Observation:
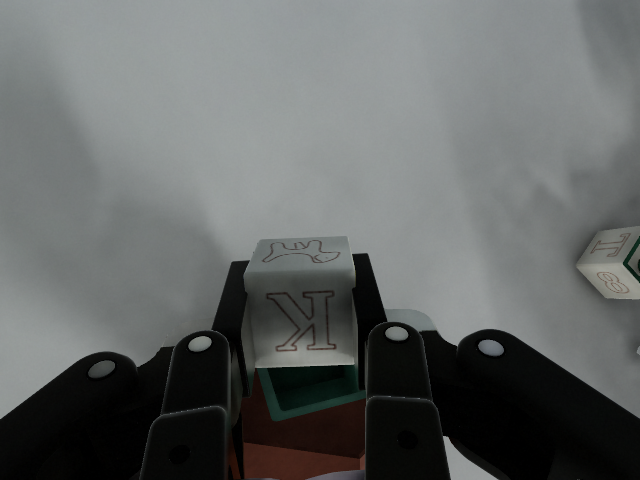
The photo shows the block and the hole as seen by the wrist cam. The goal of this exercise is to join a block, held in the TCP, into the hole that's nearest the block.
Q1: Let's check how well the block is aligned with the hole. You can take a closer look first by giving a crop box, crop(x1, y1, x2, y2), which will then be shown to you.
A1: crop(170, 170, 480, 480)
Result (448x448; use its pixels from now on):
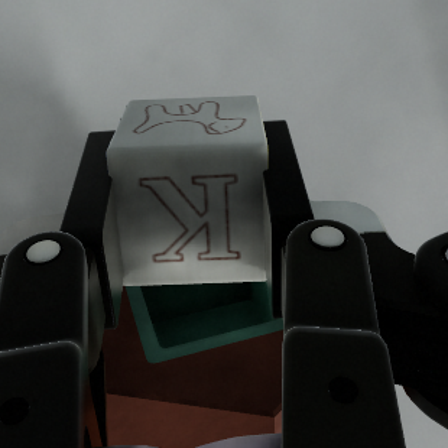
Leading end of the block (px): x=197, y=245
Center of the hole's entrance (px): x=210, y=289
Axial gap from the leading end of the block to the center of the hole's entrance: 13.7 mm
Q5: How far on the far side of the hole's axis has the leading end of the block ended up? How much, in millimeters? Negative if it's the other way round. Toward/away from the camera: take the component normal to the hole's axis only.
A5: -2.6
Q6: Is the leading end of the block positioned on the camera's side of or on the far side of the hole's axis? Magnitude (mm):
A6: Camera's side, 2.6 mm
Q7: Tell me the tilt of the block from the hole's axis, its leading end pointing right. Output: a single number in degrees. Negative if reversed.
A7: 0
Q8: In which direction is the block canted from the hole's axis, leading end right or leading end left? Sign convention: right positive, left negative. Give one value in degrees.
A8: 0
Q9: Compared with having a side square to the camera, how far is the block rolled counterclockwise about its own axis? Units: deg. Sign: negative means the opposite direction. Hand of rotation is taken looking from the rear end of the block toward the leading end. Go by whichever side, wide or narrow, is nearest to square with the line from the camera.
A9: -4
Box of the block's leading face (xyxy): [119, 209, 271, 289]
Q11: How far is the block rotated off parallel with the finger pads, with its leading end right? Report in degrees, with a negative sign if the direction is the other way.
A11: 0
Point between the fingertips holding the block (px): x=191, y=162
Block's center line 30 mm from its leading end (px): x=189, y=119
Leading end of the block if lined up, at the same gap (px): x=207, y=238
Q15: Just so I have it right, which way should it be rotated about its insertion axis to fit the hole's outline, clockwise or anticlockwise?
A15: Anticlockwise
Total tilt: 1°
